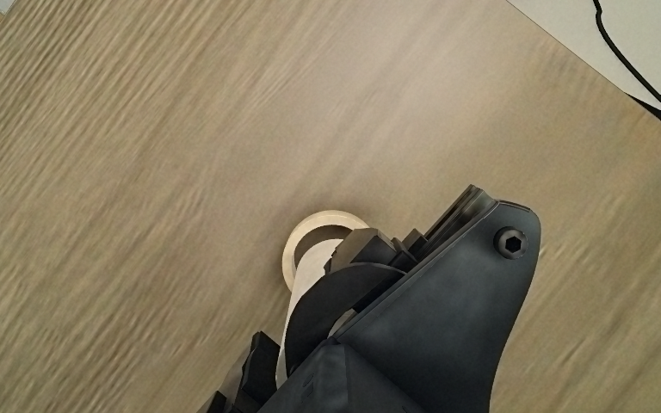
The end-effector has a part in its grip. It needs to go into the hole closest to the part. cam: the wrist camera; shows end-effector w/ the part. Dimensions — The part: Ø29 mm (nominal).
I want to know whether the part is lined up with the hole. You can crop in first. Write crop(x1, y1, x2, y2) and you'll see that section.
crop(240, 140, 440, 340)
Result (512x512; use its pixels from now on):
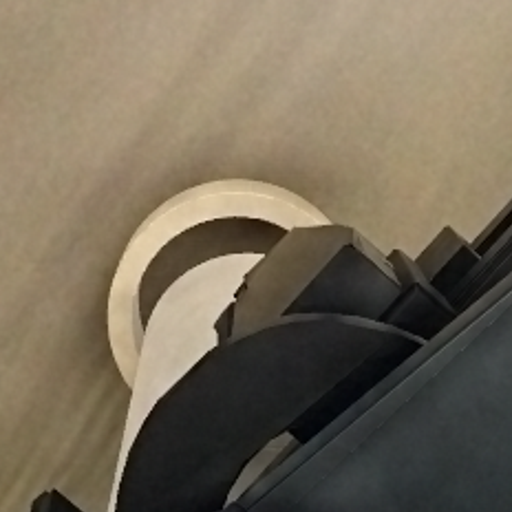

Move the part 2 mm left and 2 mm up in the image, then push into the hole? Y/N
No. That move goes the wrong way. Shift the part 2 mm left and 2 mm down in the image. Then push it straight in.
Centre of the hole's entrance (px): (235, 319)
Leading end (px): (247, 356)
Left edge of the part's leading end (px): (142, 356)
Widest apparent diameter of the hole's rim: 207 px
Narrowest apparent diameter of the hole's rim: 201 px
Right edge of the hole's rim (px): (340, 319)
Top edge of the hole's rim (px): (235, 216)
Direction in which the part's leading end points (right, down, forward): [0.00, -0.13, 0.99]
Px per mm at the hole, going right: 6.3

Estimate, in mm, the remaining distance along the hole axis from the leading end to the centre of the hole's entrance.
Can't tell exactly from nearly end-on: about 18 to 45 mm. A look from the side would help.
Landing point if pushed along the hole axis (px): (247, 306)
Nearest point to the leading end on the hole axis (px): (233, 370)
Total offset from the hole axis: 3 mm
